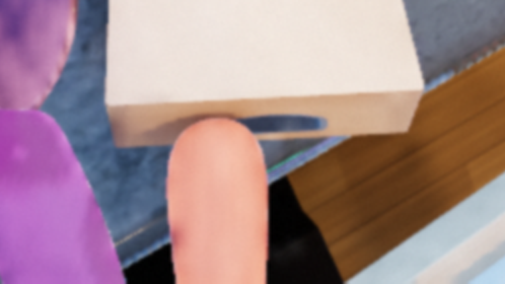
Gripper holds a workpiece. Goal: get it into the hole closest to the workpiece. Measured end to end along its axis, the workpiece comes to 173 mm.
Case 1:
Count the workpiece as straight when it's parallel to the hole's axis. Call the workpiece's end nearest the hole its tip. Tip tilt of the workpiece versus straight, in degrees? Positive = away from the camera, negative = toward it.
+3°
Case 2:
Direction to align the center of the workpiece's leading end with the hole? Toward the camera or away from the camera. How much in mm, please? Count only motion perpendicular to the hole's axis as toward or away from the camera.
Away, 5.7 mm
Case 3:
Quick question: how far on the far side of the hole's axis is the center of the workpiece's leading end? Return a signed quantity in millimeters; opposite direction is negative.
-5.7
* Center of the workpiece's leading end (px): [216, 122]
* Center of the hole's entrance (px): [272, 124]
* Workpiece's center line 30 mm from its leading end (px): [222, 248]
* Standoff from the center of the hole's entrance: 1.4 mm
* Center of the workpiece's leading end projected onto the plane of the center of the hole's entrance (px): [215, 117]
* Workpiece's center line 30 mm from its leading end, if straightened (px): [224, 251]
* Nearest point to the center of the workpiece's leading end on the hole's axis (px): [272, 129]
